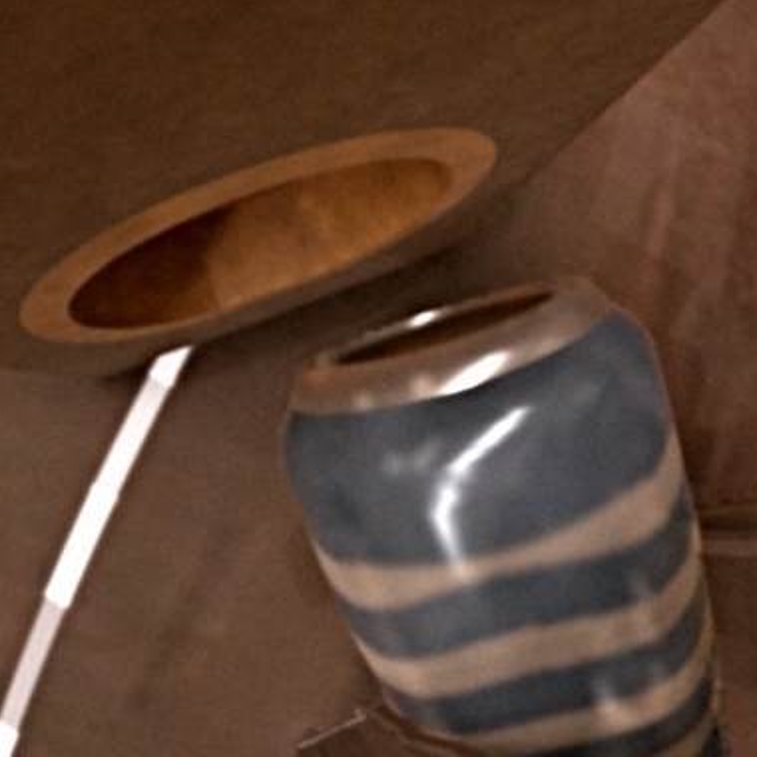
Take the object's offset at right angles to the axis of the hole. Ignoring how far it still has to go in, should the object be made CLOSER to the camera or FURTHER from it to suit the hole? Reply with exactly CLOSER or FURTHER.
CLOSER
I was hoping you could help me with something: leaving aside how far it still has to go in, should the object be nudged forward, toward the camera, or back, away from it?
forward
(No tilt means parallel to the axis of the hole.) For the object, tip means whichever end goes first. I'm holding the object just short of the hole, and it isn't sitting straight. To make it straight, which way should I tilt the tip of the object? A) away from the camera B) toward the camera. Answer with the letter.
A
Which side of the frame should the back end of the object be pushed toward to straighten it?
Right
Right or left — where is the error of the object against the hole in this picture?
Right
